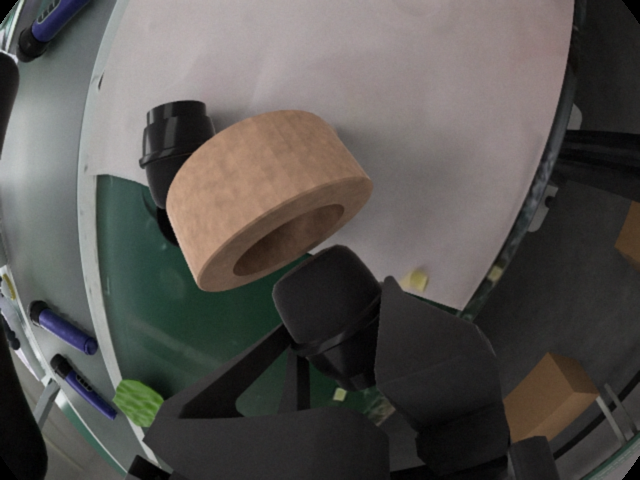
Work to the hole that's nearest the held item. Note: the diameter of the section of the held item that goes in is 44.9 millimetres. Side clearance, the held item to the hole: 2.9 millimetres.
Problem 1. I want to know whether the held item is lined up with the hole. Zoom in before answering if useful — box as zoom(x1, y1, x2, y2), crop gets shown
zoom(200, 200, 460, 460)
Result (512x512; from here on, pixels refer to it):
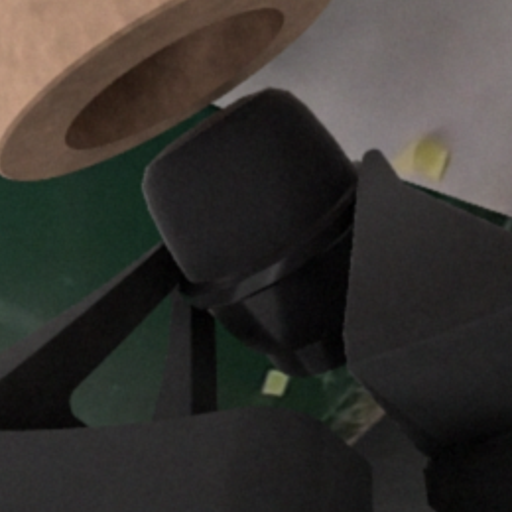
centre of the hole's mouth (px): [177, 84]
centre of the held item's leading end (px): [202, 120]
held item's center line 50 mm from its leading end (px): [321, 295]
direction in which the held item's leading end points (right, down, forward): [-0.55, -0.83, 0.04]
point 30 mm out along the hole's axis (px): [256, 213]
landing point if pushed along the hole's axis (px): [187, 94]

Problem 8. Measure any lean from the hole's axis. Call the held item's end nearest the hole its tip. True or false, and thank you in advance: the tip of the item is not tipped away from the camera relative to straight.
True

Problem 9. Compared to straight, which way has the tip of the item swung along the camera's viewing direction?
Toward the camera

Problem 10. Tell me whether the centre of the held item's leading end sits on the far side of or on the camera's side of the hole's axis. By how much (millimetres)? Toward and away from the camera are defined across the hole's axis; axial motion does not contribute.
far side, 13 mm

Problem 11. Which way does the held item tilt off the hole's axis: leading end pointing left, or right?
left

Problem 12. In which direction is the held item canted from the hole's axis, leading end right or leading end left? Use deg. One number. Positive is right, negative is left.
-2
